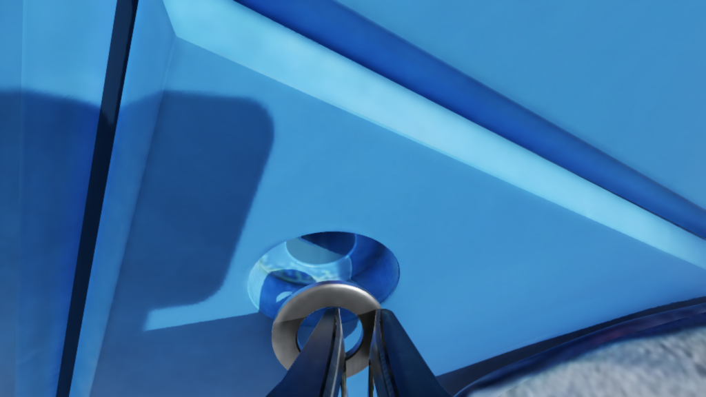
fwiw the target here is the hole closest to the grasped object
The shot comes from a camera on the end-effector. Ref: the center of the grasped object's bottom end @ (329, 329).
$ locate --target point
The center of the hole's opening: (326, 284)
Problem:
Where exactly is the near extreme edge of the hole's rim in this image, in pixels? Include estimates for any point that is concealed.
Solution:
(320, 231)
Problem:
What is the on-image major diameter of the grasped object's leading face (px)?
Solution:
114 px
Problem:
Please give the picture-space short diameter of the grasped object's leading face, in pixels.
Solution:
95 px
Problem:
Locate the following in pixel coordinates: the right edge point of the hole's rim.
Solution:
(400, 275)
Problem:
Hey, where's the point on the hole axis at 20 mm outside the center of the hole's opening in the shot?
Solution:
(334, 357)
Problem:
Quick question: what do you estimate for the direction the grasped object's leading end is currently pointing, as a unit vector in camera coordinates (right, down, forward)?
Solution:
[-0.15, -0.29, 0.95]
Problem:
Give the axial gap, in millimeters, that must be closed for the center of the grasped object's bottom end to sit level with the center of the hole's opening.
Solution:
8.1 mm
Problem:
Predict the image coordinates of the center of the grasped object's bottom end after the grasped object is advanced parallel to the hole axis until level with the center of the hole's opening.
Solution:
(327, 303)
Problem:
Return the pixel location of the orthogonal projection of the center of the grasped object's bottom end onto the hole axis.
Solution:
(329, 311)
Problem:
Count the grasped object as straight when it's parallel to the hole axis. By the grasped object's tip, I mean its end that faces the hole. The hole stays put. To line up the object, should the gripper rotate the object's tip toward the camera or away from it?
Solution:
Rotate the tip 23° toward the camera.
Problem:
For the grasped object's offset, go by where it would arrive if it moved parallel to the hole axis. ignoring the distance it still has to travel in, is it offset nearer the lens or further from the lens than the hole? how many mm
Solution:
further from the lens, 8.6 mm
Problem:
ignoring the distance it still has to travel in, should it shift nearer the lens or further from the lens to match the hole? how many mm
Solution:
nearer the lens, 8.6 mm
